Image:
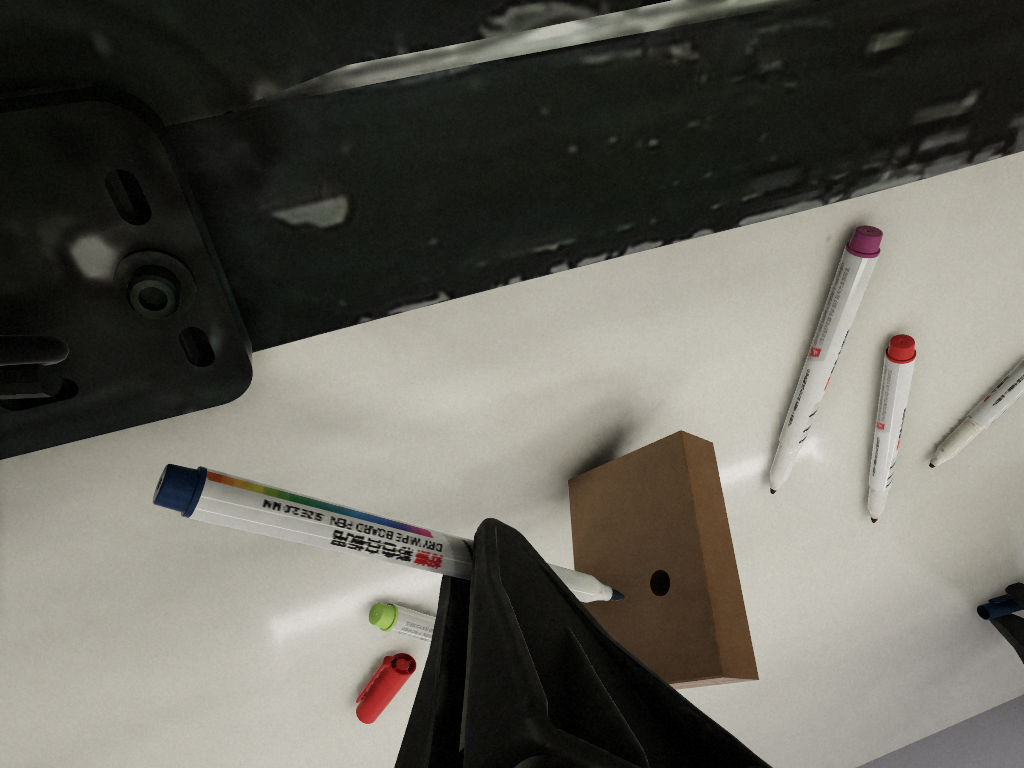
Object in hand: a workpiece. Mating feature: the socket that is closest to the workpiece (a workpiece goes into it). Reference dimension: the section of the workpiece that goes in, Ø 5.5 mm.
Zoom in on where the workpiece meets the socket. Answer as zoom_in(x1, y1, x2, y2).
zoom_in(510, 510, 690, 690)
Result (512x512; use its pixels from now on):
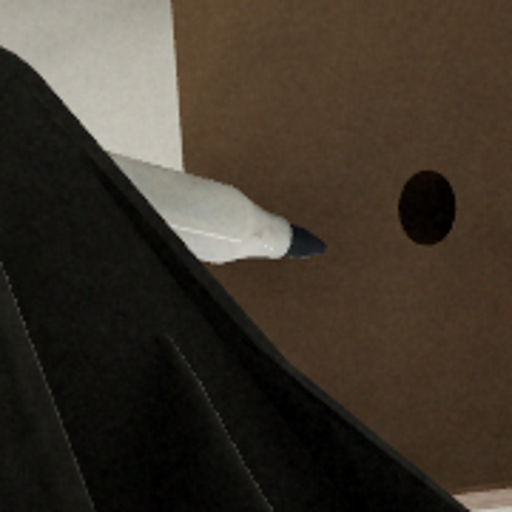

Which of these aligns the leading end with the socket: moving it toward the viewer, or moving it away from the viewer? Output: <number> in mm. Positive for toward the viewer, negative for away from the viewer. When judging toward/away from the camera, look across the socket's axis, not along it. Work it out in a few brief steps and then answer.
Leading end at (323, 248), socket at (426, 207)
Gap along the axis ≈ 14.2 mm
Pushed straight in, it lands at (409, 262)
Its miss has a component of 11.7 px away from the viewer
Scale that way ≈ 6.94 px/mm
Offset = 11.7 / 6.94 = 1.7 mm
=> 1.7

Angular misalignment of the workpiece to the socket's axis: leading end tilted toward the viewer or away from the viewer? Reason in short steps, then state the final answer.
If it were straight, the workpiece would be seen about 43° from end-on
It's seen about 46° from end-on
Its back end leans 46 - 43 = 3° away from the viewer, so its leading end points toward the viewer
=> Toward

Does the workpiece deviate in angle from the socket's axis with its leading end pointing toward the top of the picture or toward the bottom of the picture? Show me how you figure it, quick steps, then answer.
Leading end at (323, 248)
20 mm back along its center line: (186, 214)
If it were straight, that would be at (191, 227)
The difference has a component of 11.2 px toward the top of the picture
At about 10.02 px/mm, that's 11.2 / 10.02 = 1.1 mm
Its back end leans asin(1.1 / 20) = 3° that way, so its leading end points toward the bottom of the picture
=> Down
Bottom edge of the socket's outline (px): (422, 245)
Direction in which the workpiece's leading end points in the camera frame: [0.80, 0.34, 0.50]
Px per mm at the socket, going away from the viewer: 7.0
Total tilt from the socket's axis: 4°
